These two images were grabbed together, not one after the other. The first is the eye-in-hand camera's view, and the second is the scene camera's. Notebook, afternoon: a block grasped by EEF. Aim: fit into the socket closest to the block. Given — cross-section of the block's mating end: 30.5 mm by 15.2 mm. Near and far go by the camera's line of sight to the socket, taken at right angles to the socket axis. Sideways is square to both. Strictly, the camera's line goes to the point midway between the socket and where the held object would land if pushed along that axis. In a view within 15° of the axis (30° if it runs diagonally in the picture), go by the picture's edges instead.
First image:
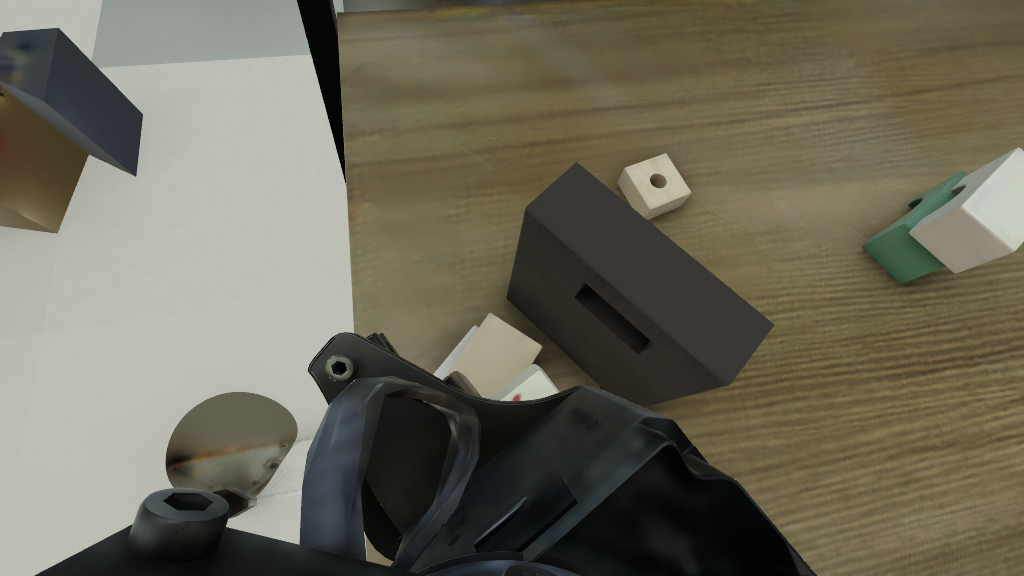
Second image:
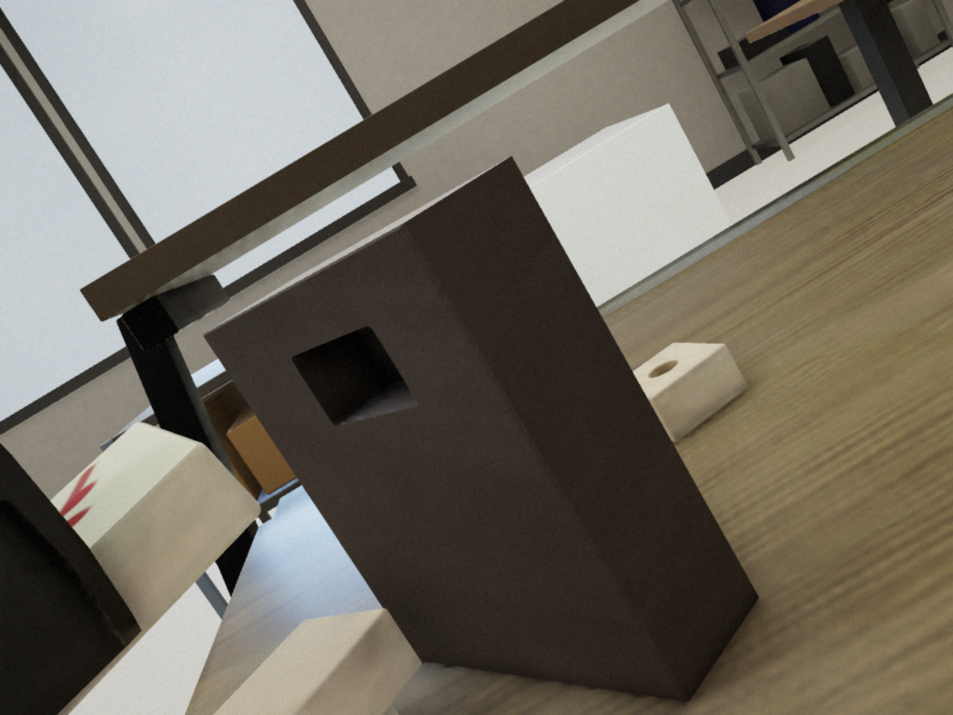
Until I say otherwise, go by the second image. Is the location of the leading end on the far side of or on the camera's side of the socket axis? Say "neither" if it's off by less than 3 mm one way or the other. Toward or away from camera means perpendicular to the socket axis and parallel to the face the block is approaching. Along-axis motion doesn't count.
camera's side
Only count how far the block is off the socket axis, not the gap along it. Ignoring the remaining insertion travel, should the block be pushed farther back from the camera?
Yes.
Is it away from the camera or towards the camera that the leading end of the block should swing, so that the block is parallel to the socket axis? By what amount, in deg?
away, 8 deg
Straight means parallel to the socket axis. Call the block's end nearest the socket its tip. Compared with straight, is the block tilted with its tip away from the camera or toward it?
It's tilted with its tip toward the camera.
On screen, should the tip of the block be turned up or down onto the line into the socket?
down
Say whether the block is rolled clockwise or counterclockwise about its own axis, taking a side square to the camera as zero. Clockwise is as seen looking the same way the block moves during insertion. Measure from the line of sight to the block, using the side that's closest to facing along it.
clockwise
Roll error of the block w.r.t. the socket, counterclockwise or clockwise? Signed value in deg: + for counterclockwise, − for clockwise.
-11
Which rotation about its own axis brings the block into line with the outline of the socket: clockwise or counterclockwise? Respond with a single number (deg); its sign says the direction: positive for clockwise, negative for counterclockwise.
-11
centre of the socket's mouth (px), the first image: (612, 319)
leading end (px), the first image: (565, 398)
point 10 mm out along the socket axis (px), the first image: (594, 338)
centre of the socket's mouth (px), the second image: (350, 379)
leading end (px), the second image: (200, 459)
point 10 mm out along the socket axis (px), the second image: (311, 408)
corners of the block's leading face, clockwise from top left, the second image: (137, 418), (207, 435), (270, 505), (194, 478)
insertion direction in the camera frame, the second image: [0.63, -0.51, 0.59]
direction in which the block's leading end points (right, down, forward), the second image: [0.59, -0.67, 0.45]
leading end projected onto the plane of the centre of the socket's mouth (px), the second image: (351, 351)
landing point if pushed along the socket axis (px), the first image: (629, 326)
